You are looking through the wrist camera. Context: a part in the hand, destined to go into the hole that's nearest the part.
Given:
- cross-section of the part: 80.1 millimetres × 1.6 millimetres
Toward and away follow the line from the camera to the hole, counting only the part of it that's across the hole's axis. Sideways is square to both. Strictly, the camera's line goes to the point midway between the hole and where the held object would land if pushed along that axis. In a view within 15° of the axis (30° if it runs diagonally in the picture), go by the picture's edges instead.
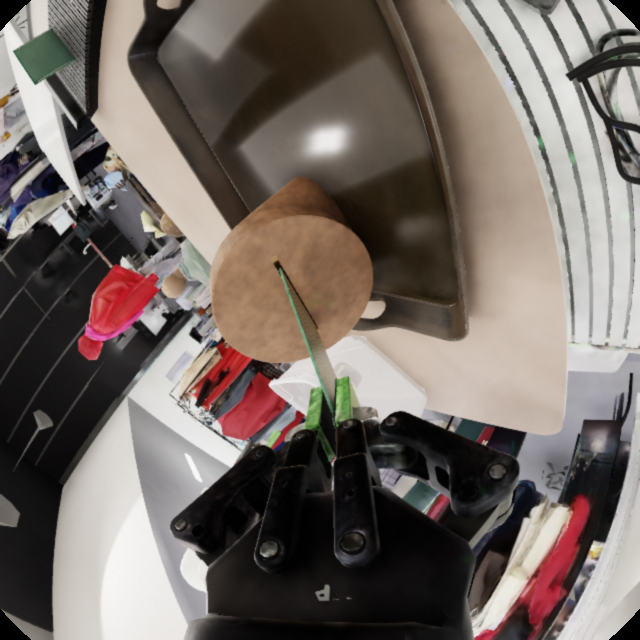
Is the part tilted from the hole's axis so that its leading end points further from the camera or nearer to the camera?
nearer
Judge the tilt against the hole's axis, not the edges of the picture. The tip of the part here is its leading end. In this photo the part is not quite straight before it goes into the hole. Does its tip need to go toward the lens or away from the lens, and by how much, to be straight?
Away from the lens, 10°
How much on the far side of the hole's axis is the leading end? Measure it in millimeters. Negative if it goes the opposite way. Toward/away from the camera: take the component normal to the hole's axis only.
-3.0
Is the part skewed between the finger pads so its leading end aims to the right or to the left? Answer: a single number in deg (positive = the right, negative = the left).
-10
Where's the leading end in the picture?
[299, 300]
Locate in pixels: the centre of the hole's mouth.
[298, 299]
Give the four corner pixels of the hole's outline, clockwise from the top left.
[272, 263], [278, 259], [318, 328], [314, 331]
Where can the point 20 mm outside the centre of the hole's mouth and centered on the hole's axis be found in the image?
[305, 311]
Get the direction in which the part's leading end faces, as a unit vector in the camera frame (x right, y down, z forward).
[-0.31, -0.72, 0.62]
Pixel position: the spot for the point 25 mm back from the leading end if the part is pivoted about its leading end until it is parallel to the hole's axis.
[309, 317]
